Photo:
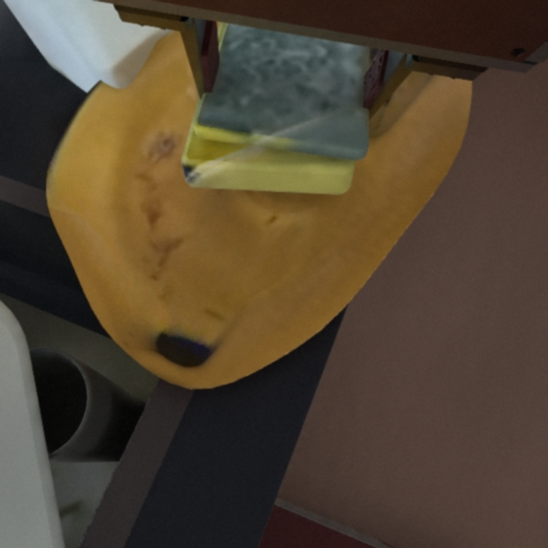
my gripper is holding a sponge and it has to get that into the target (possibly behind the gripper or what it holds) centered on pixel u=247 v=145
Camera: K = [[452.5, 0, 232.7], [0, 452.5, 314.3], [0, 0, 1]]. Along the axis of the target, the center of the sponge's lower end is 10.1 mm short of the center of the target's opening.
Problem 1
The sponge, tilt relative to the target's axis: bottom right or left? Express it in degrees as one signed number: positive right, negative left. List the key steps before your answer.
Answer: Bottom at [278, 111]
20 mm back along its center line: [279, 78]
If it were straight, that would be at [279, 82]
The difference has a component of 0.6 px right
At about 1.95 px/mm, that's 0.6 / 1.95 = 0.3 mm
Its back end leans asin(0.3 / 20) = 1° that way, so its bottom points left
Final answer: -1
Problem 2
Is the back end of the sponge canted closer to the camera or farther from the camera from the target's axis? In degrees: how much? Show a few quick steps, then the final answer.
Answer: If it were straight, the sponge would be seen about 43° from end-on
It's seen about 52° from end-on
Its back end leans 52 - 43 = 9° farther from the camera, so its bottom points closer to the camera
Final answer: 9° farther
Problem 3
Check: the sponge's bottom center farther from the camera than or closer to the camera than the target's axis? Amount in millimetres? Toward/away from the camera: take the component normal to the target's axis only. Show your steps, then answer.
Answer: Bottom at [278, 111], target at [247, 145]
Gap along the axis ≈ 10.1 mm
Pushed straight in, it lands at [278, 125]
Its miss has a component of 17.9 px farther from the camera
Scale that way ≈ 1.42 px/mm
Offset = 17.9 / 1.42 = 12.6 mm
Final answer: 12.6 mm farther
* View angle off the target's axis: 40°
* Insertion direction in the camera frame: [0.09, 0.32, 0.94]
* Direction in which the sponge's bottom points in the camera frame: [0.07, 0.48, 0.88]
